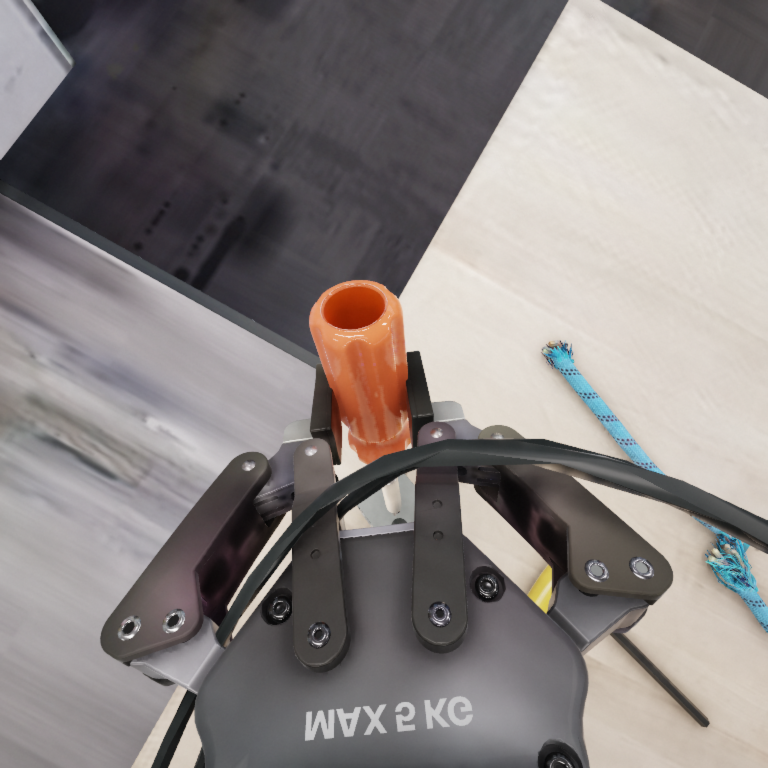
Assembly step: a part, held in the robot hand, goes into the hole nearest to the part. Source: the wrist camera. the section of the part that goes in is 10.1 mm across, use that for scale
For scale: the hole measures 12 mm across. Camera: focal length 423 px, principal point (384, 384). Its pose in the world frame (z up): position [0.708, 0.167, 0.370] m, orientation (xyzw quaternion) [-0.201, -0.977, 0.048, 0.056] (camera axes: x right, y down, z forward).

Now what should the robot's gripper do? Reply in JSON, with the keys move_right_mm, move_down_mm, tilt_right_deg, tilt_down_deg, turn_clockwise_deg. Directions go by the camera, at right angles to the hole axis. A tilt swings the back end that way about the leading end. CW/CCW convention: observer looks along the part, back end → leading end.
{"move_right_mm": 1.0, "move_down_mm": 3.6, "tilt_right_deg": 0, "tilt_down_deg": 5, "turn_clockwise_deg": 0}
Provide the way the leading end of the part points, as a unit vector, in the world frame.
[0.04, 0.51, -0.86]
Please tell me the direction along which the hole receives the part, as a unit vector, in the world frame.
[0.00, 0.44, -0.90]
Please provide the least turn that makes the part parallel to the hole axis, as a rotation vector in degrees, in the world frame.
[-5, 2, 1]
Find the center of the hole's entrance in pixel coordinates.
(399, 526)
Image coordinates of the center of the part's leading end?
(395, 513)
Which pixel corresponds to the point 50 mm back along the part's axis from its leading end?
(389, 484)
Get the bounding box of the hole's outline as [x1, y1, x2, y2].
[391, 518, 407, 535]
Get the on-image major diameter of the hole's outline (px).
17 px
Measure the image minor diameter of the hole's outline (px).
17 px
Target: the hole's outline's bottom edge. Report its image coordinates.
(399, 535)
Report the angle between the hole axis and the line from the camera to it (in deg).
12°
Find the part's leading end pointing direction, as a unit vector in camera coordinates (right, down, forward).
[0.09, 0.58, 0.81]
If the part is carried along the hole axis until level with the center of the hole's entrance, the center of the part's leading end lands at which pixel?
(397, 521)
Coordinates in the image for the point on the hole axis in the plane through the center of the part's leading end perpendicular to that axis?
(397, 518)
